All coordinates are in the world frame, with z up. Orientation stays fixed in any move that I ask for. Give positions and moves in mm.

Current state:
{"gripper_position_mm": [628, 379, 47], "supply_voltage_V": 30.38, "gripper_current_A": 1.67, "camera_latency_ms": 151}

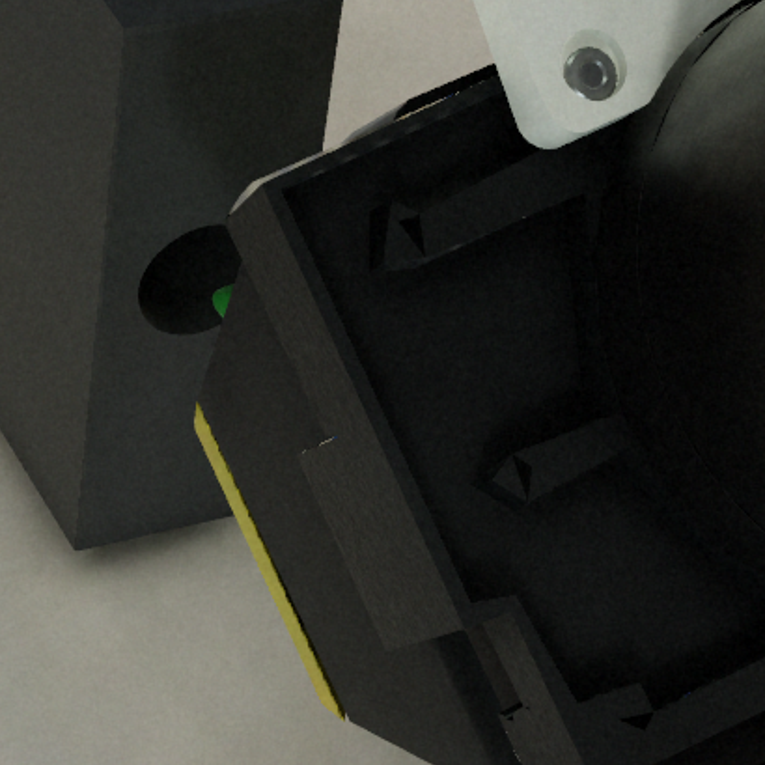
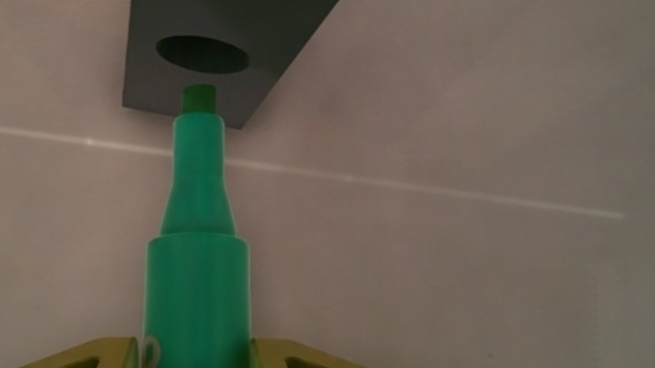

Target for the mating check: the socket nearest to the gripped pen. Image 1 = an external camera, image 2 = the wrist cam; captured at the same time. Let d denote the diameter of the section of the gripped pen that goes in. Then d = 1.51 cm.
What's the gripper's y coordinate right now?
379
